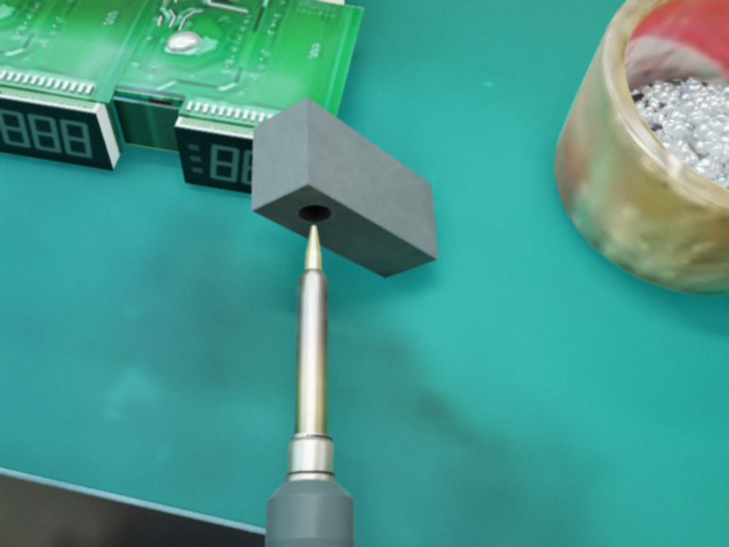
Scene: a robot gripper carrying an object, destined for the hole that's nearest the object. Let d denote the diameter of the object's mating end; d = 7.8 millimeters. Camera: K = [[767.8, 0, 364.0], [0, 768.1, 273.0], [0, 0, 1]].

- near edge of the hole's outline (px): (314, 205)
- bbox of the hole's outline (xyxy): [297, 205, 331, 221]
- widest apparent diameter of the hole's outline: 34 px
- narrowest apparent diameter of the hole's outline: 17 px

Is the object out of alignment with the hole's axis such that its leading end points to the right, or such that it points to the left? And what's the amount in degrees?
right, 1°

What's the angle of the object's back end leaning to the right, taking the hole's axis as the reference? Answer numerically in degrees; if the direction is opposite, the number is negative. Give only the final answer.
-1
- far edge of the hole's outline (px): (314, 221)

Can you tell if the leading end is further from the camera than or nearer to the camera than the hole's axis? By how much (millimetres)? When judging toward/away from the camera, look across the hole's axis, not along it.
nearer, 4.9 mm

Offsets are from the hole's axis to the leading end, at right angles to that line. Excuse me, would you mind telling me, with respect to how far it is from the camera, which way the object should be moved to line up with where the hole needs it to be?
Farther from the camera
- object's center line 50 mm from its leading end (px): (311, 411)
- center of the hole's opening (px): (314, 213)
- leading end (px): (313, 225)
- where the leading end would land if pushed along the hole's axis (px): (313, 204)
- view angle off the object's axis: 61°
